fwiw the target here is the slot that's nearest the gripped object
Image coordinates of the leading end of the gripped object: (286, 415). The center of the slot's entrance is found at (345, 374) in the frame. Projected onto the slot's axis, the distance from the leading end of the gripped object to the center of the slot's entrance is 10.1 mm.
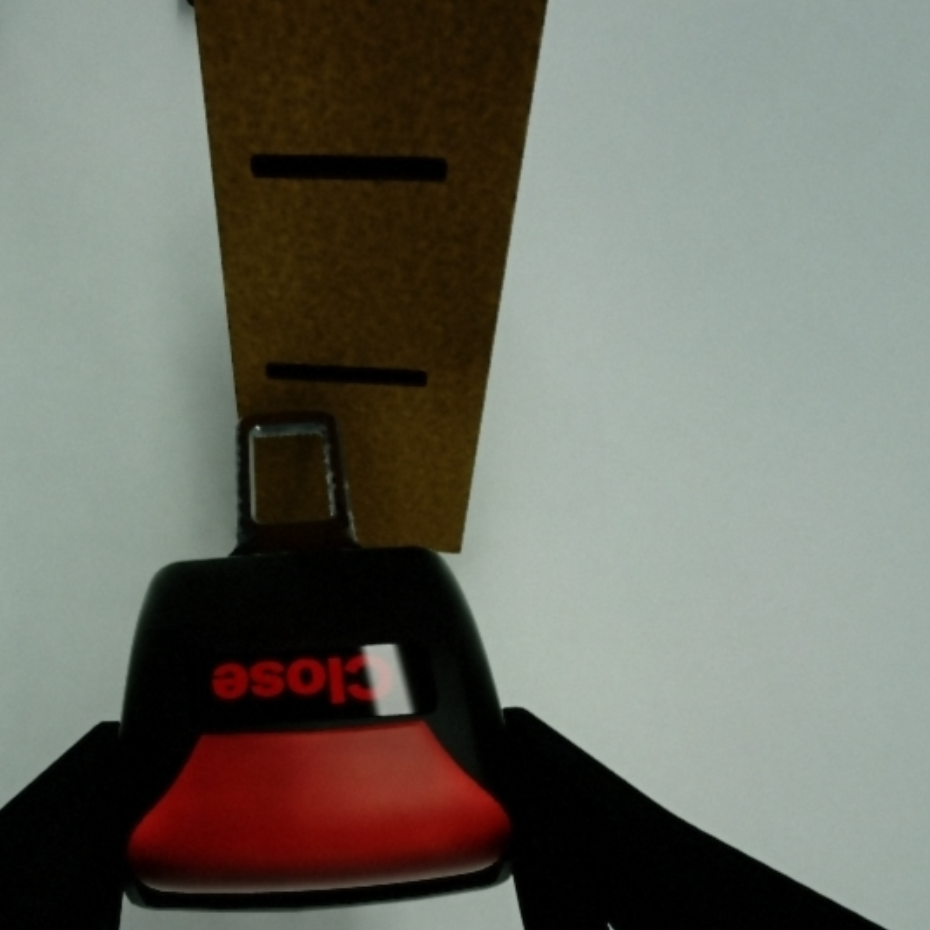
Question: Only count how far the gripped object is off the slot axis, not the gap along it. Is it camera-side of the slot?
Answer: No.
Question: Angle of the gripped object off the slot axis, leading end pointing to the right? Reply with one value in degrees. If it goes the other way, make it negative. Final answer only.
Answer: -11
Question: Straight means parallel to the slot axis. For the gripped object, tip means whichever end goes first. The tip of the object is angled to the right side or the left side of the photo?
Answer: It is angled to the left side.
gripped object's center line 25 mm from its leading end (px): (293, 511)
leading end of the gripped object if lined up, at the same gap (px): (340, 406)
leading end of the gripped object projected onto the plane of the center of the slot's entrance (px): (293, 383)
